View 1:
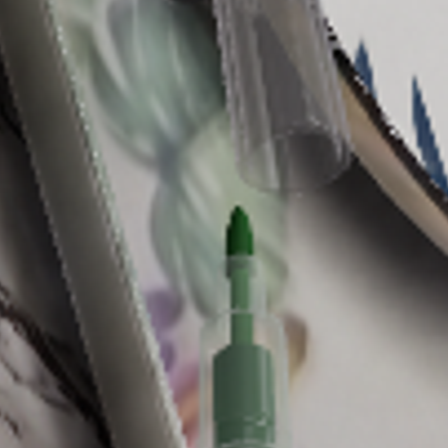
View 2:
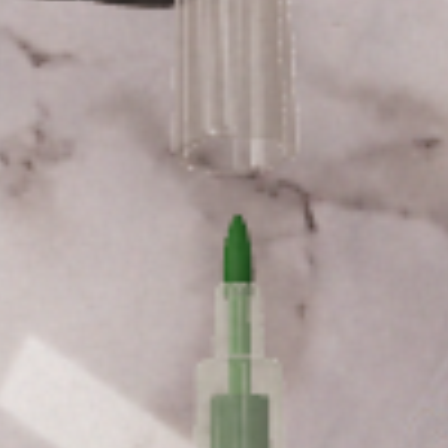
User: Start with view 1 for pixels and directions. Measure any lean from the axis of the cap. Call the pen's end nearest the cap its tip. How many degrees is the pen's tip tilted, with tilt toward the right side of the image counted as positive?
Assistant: 5.8°
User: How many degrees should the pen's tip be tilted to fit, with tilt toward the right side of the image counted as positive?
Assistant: -5.8°
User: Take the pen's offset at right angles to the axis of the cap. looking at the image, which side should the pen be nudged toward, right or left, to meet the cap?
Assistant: right
